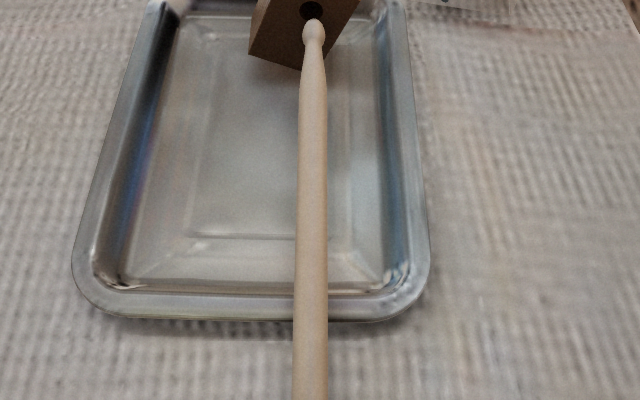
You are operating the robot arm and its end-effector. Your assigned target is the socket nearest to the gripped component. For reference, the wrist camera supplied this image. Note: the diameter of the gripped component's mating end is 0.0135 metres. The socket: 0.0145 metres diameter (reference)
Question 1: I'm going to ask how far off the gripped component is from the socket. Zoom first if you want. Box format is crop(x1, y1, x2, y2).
crop(250, 0, 370, 120)
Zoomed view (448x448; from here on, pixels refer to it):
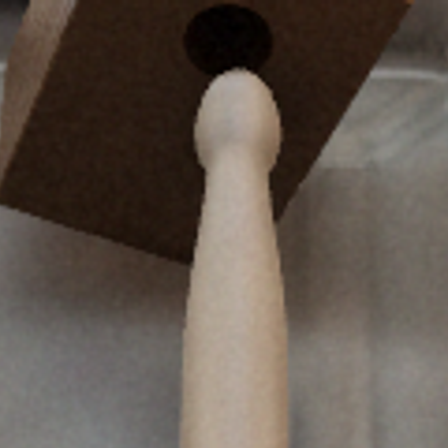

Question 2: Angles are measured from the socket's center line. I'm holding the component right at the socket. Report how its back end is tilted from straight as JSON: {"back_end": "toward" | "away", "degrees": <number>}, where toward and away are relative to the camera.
{"back_end": "away", "degrees": 5}

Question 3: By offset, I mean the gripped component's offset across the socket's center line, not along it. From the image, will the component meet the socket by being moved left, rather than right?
Yes

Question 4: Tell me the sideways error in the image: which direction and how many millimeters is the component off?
Right, 1.7 mm
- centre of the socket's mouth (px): [228, 42]
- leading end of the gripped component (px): [238, 80]
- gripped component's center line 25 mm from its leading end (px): [237, 204]
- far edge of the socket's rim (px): [228, 79]
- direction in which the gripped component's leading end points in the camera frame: [0.00, -0.92, 0.39]
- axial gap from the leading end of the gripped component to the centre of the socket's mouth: 8.5 mm
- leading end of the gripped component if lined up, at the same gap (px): [227, 78]
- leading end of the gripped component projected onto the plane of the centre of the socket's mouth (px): [238, 44]
